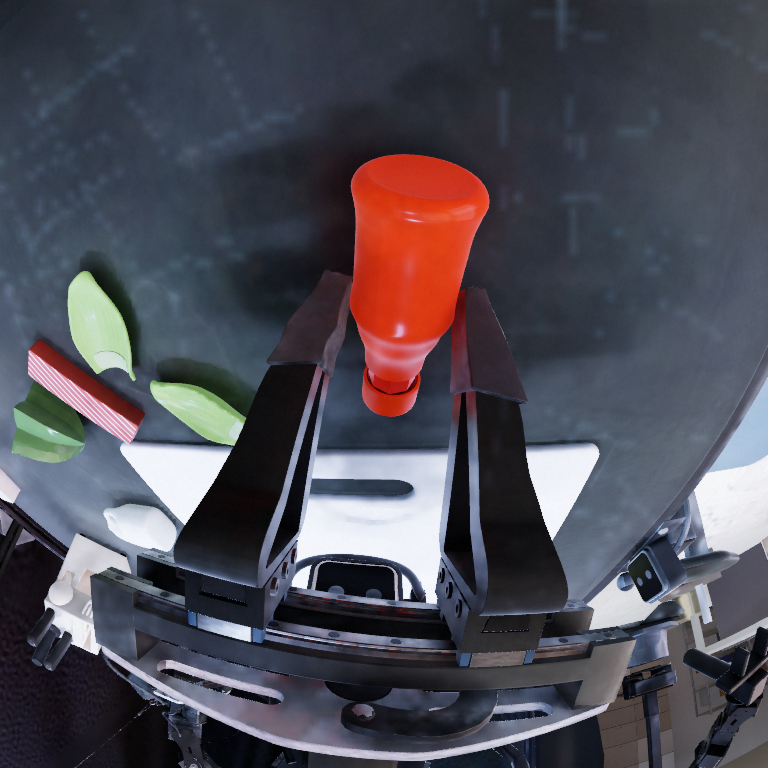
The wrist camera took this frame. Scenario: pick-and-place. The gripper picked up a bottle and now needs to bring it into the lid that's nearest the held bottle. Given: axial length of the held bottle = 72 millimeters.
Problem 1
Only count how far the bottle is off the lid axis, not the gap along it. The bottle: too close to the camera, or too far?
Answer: Too close

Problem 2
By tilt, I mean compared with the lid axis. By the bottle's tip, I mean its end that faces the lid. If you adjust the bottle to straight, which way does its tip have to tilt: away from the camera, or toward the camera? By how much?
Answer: Toward the camera, 5 degrees

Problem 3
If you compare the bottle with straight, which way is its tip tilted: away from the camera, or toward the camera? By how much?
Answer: Away from the camera, 5 degrees

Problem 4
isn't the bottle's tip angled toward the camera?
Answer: no
